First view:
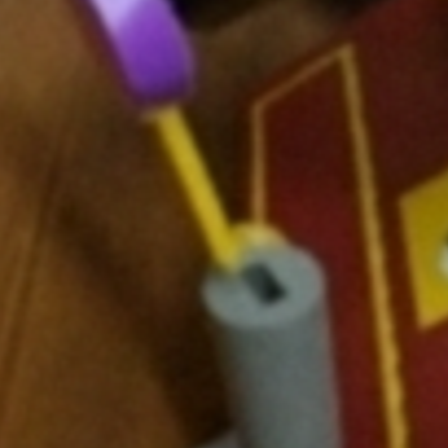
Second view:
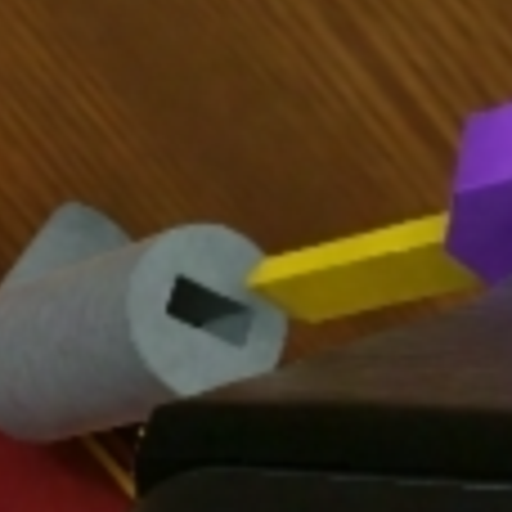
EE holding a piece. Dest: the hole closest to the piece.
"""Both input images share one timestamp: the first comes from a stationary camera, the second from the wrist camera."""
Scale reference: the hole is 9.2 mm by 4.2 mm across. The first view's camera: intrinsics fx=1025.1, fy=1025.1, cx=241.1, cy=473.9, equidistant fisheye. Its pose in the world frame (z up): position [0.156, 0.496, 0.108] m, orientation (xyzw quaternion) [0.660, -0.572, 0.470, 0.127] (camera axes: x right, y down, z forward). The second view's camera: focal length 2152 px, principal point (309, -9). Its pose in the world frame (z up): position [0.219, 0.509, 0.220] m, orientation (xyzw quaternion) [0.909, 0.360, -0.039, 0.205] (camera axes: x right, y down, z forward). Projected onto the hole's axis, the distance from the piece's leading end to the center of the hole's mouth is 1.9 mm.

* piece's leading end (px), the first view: (227, 264)
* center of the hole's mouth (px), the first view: (262, 283)
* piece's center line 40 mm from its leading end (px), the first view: (119, 17)
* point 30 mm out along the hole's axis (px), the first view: (231, 108)
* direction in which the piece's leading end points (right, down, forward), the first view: [0.33, 0.67, 0.66]
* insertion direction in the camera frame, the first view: [0.14, 0.59, 0.80]
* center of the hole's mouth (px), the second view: (210, 311)
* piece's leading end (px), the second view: (267, 296)
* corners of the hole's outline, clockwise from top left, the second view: (176, 273), (255, 310), (244, 350), (164, 313)
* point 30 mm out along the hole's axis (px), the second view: (386, 260)
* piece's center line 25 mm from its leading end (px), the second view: (466, 248)
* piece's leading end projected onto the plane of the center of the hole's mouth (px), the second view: (257, 299)
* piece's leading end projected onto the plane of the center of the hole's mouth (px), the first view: (229, 273)
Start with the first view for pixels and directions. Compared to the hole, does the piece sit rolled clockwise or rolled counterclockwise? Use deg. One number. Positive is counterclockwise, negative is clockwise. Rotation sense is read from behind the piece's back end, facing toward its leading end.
-2
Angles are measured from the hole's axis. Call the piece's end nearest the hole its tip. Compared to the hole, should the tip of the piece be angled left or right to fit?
Left.
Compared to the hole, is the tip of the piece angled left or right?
Right.
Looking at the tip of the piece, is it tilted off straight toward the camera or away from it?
Toward
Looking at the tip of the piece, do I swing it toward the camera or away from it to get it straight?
Away
